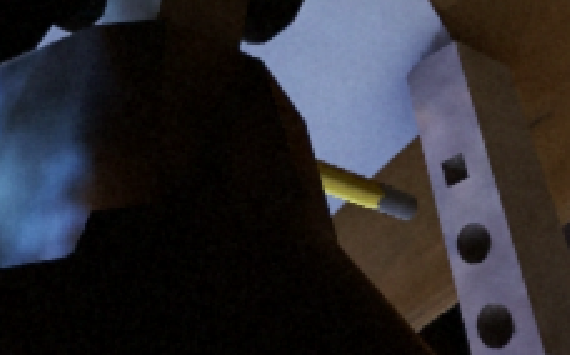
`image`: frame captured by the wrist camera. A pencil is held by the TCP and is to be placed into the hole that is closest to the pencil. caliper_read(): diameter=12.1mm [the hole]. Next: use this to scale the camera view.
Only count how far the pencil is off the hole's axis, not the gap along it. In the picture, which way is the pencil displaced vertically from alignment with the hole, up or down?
Up

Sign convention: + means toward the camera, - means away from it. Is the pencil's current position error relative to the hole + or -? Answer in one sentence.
The error is +.
